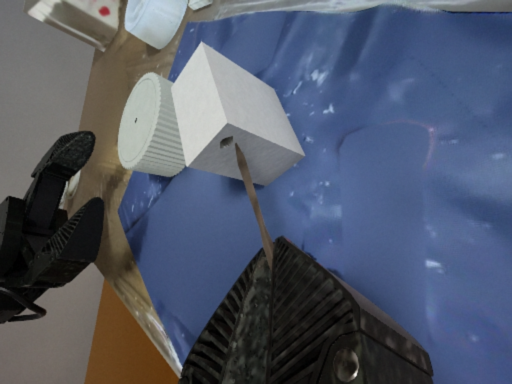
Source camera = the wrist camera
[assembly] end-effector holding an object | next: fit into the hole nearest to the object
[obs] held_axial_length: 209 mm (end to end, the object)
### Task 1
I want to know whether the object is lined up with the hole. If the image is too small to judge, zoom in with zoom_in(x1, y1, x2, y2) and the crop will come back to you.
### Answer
zoom_in(180, 110, 280, 210)
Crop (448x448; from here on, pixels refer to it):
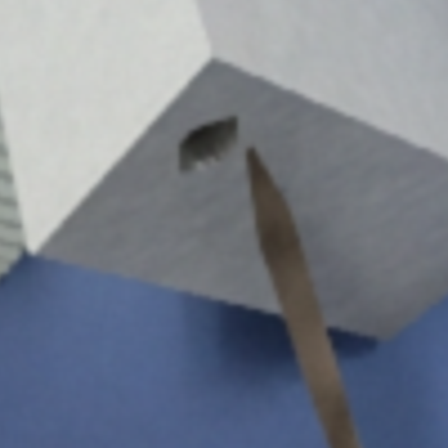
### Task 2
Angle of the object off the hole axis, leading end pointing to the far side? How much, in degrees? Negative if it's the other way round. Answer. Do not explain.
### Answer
1
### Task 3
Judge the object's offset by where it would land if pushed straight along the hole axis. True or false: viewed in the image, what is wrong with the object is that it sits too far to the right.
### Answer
True
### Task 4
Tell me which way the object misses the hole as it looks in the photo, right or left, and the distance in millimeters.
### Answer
Right, 3.9 millimeters
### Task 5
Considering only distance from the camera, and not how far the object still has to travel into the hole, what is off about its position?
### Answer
It is too far from the camera
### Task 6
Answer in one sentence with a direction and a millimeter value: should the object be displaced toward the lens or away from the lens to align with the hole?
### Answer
It should be displaced 2.5 mm toward the lens.
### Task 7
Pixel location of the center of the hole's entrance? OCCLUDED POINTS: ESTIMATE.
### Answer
(208, 145)
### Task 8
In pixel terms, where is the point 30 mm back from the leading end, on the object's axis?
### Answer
(329, 396)
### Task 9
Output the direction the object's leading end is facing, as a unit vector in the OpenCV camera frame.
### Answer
[-0.28, -0.84, 0.47]
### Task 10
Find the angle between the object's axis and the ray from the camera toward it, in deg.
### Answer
50°
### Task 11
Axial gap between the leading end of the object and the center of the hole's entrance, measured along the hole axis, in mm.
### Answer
0.1 mm
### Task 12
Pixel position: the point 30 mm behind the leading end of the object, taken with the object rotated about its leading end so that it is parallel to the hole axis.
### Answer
(330, 399)
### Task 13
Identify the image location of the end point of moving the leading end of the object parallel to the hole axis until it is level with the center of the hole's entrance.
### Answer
(249, 149)
